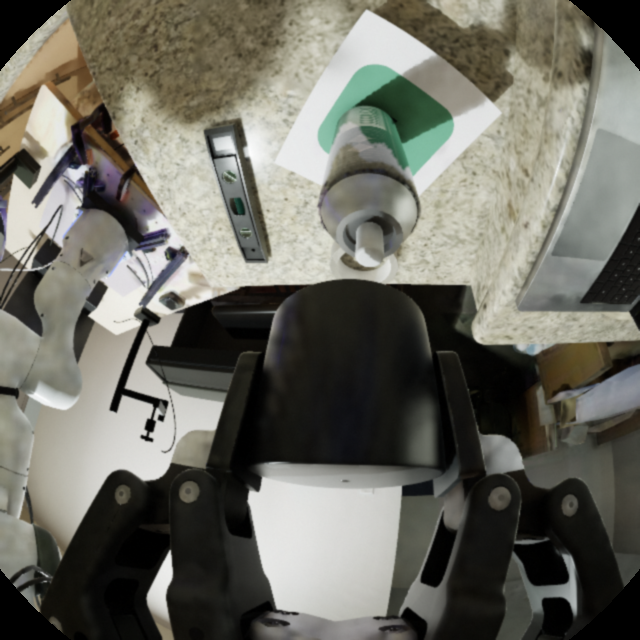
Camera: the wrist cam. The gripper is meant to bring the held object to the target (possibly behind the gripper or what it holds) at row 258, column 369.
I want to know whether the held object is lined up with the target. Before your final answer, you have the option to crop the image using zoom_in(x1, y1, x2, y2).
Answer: zoom_in(200, 170, 500, 470)
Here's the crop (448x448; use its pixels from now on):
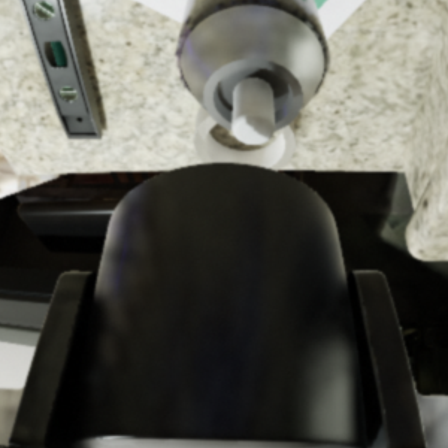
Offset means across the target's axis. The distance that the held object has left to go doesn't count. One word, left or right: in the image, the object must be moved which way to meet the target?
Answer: right
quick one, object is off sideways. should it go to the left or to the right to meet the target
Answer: to the right
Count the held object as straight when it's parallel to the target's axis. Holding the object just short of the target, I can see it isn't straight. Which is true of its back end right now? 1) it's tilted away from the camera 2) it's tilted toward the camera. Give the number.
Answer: 2
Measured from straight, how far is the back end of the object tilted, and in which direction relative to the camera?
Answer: 6°, toward the camera
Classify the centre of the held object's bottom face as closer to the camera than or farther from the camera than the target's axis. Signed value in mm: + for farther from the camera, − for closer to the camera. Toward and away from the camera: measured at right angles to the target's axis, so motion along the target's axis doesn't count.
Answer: 0
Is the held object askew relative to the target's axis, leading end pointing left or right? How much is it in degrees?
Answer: 3° left
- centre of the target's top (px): x=253, y=132
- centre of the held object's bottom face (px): x=222, y=247
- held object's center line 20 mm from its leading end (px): x=221, y=328
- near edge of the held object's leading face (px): x=220, y=161
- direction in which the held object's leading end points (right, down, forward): [0.06, -0.77, 0.63]
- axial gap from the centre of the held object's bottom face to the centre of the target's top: 37 mm
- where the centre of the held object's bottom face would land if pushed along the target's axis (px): x=229, y=132
